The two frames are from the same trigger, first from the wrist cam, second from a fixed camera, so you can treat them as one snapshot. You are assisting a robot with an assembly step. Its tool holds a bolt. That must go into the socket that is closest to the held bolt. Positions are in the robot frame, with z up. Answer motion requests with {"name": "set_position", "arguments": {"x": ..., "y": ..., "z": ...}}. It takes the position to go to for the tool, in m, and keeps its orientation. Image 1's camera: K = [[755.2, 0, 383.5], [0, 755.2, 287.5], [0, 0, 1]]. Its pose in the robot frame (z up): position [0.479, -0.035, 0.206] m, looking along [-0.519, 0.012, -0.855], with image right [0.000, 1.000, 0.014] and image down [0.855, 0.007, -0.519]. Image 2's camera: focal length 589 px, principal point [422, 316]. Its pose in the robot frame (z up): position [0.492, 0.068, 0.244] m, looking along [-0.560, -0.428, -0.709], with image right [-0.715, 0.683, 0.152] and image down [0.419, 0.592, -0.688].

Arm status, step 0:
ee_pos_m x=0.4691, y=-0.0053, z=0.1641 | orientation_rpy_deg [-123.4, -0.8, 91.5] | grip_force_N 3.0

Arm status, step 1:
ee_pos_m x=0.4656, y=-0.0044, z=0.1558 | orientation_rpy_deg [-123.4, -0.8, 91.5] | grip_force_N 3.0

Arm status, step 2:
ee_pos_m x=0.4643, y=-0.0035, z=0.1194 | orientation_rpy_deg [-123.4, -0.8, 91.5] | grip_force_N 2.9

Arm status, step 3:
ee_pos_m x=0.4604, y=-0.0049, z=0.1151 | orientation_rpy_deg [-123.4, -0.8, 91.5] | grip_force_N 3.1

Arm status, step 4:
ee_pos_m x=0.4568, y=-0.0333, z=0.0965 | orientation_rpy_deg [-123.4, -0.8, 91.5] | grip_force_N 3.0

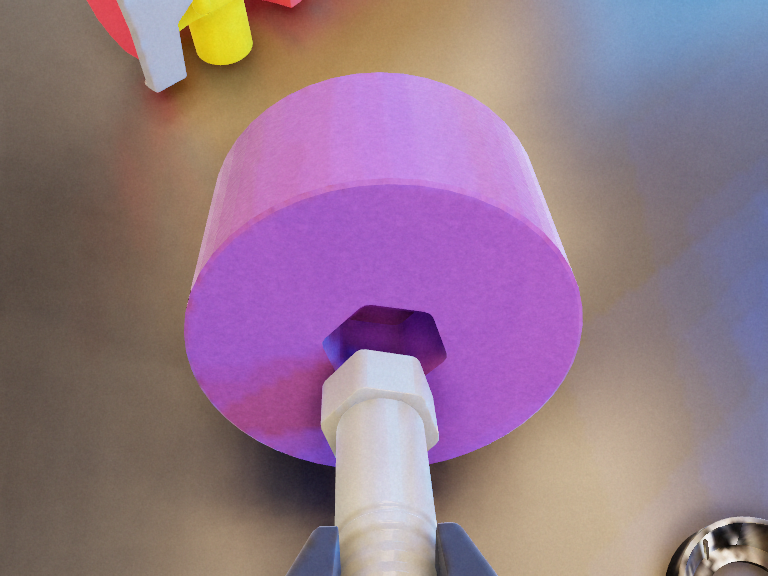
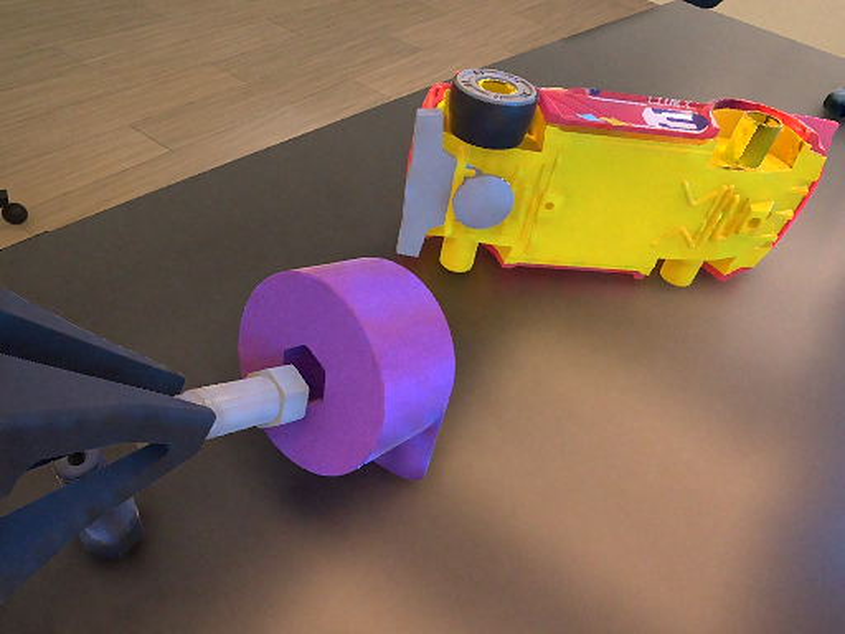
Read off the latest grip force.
3.0 N

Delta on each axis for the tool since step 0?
x=-0.0123, y=-0.0280, z=-0.0676

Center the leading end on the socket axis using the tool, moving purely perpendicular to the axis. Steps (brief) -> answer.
Now at x=0.4568, y=-0.0333, z=0.0965
Move by x=-0.0027, y=0.0013, z=0.0075
x: 0.4568 - 0.0027 = 0.4541
y: -0.0333 + 0.0013 = -0.0320
z: 0.0965 + 0.0075 = 0.1040
Answer: {"name": "set_position", "arguments": {"x": 0.4541, "y": -0.0320, "z": 0.1040}}
